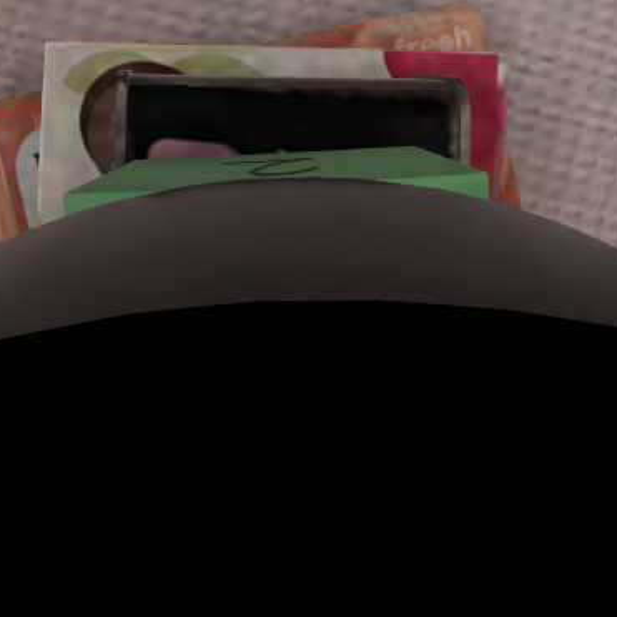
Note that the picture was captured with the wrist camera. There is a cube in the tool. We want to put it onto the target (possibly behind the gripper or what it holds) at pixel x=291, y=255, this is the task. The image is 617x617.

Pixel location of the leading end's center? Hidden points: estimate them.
[281, 292]
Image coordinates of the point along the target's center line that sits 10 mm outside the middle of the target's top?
[295, 264]
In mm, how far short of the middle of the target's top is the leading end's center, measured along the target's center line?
Can't tell exactly when looking along the axis: roughly 0 to 8 mm. A side view would settle it.
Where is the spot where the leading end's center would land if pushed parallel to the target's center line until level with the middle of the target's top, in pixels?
[280, 289]
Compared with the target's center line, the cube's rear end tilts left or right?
left
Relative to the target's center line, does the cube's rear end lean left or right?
left
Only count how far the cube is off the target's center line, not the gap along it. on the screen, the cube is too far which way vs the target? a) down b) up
a
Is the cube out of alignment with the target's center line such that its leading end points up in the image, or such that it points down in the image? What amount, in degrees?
down, 1.1°
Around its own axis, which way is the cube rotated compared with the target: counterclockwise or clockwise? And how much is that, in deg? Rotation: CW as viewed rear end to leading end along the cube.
counterclockwise, 3.8°
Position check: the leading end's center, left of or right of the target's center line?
left
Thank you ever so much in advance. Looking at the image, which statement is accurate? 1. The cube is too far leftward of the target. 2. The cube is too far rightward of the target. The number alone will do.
1
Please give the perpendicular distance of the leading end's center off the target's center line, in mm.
9 mm
